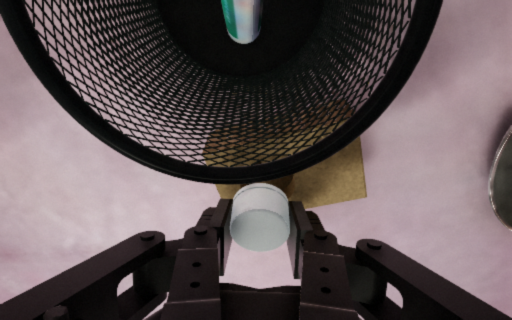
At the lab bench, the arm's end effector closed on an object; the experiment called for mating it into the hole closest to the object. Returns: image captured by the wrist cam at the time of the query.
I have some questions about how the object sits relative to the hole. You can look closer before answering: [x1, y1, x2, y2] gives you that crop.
[190, 130, 320, 260]
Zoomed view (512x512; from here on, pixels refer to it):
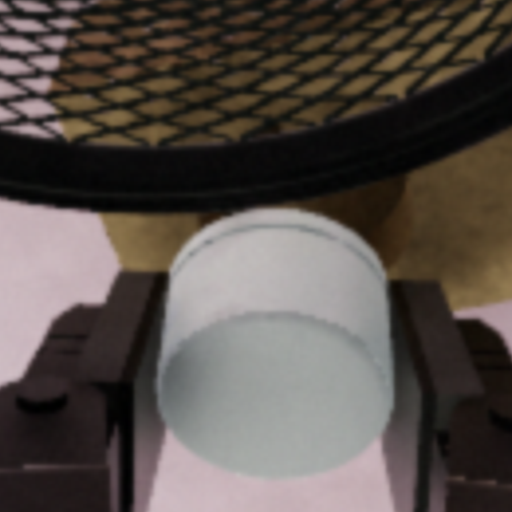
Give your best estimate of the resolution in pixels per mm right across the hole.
7.2
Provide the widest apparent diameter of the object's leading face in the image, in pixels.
221 px
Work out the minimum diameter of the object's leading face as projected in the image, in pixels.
167 px
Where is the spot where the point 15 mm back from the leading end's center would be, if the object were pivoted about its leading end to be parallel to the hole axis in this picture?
x=275, y=373
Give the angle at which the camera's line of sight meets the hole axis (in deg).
35.7°
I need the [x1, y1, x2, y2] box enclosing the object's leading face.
[167, 207, 388, 375]
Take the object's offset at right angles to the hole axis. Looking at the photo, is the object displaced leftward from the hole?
Yes
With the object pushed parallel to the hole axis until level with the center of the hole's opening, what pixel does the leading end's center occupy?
x=279, y=247
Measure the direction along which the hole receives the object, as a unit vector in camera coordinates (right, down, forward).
[0.03, -0.51, 0.86]
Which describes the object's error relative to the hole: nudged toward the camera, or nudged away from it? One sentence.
It's nudged away from the camera.
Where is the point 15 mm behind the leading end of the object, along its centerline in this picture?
x=275, y=377
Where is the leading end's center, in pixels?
x=277, y=295
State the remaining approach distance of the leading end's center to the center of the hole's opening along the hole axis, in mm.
10.6 mm
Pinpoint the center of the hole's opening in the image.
x=306, y=215
